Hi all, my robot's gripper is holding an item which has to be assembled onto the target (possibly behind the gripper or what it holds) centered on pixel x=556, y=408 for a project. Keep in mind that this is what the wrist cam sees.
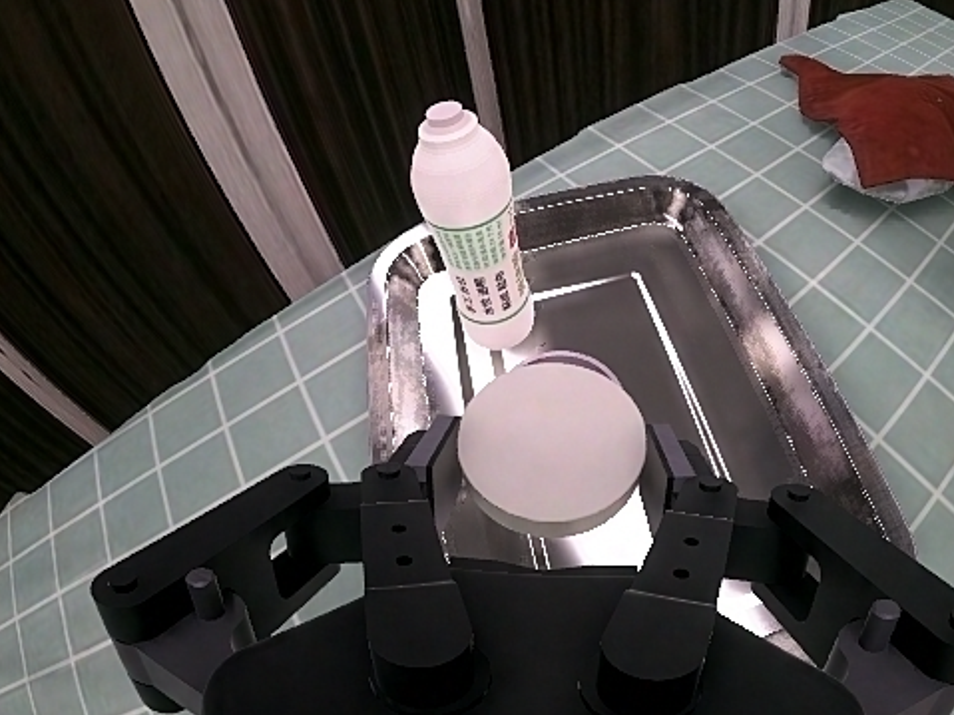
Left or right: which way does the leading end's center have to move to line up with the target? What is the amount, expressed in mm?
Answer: right, 4.4 mm

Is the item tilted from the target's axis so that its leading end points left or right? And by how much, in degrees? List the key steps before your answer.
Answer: Leading end at [551, 455]
10 mm back along its center line: [552, 437]
If it were straight, that would be at [548, 441]
The difference has a component of 4.5 px right
At about 3.63 px/mm, that's 4.5 / 3.63 = 1.2 mm
Its rear end leans asin(1.2 / 10) = 7° that way, so its leading end points left
Answer: left, 7 degrees

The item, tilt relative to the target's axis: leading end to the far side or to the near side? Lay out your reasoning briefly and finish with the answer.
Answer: Leading end at [551, 455]
10 mm back along its center line: [552, 437]
If it were straight, that would be at [548, 441]
The difference has a component of 3.8 px to the far side
At about 3.25 px/mm, that's 3.8 / 3.25 = 1.2 mm
Its rear end leans asin(1.2 / 10) = 7° that way, so its leading end points to the near side
Answer: near side

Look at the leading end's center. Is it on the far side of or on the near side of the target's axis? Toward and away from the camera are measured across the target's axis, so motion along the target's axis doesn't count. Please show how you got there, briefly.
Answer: Leading end at [551, 455], target at [556, 408]
Gap along the axis ≈ 9.4 mm
Pushed straight on, it lands at [554, 466]
Its miss has a component of 56.6 px to the near side
Scale that way ≈ 2.84 px/mm
Offset = 56.6 / 2.84 = 19.9 mm
Answer: near side
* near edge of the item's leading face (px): [569, 537]
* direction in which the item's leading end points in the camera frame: [0.00, 0.75, 0.66]
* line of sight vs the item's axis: 30 degrees
